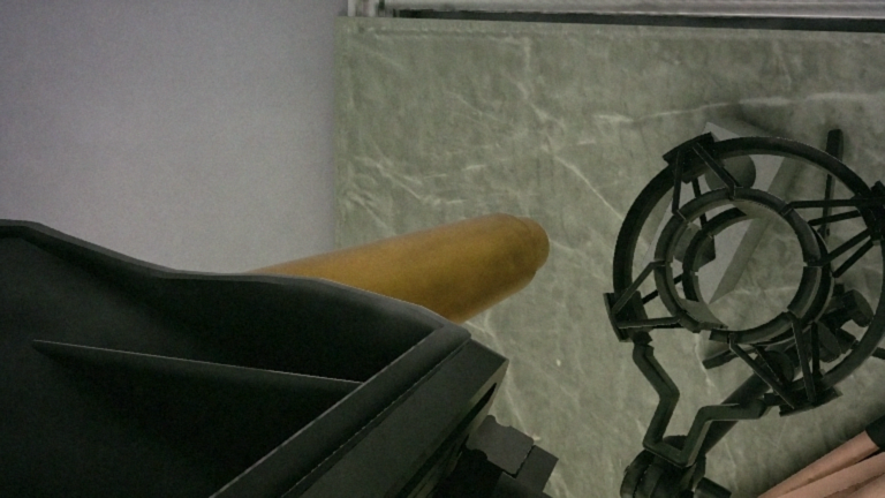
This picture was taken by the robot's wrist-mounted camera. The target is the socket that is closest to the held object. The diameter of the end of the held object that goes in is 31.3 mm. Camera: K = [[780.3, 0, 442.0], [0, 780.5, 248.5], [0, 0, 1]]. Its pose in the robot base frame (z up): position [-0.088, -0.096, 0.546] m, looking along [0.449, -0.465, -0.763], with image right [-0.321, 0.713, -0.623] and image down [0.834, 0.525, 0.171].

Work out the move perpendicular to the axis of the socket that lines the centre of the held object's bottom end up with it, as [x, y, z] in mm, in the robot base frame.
[-3.4, -3.6, 0.0]
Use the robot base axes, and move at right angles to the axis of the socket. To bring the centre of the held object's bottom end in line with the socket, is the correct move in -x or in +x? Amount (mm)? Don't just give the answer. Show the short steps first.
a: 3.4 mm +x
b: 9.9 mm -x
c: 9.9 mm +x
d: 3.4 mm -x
Move down in the image ≈ -4.9 mm, along [0.70, 0.71, 0.00]
Move away from the camera ≈ 0.1 mm, along [0.71, -0.70, 0.00]
x: -4.9 × 0.7 + 0.1 × 0.71 = -3.4 mm
Answer: d
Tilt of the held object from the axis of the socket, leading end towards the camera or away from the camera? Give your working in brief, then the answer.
Leading end at [522, 245]
50 mm back along its center line: [464, 267]
If it were straight, that would be at [442, 269]
The difference has a component of 19.8 px towards the camera
At about 2.25 px/mm, that's 19.8 / 2.25 = 8.8 mm
Its back end leans asin(8.8 / 50) = 10° that way, so its leading end points away from the camera
Answer: Away
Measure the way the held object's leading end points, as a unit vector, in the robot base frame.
[0.11, -0.14, -0.98]
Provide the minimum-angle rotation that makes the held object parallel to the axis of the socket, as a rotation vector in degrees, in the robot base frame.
[8, 6, 0]
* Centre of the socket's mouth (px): [729, 173]
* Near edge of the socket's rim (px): [755, 165]
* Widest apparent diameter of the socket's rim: 52 px
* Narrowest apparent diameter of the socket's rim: 51 px
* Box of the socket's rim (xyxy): [704, 148, 755, 198]
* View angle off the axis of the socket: 19°
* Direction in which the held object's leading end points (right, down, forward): [0.48, -0.15, 0.86]
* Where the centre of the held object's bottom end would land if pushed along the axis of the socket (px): [732, 180]
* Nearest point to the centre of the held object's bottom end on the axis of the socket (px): [518, 233]
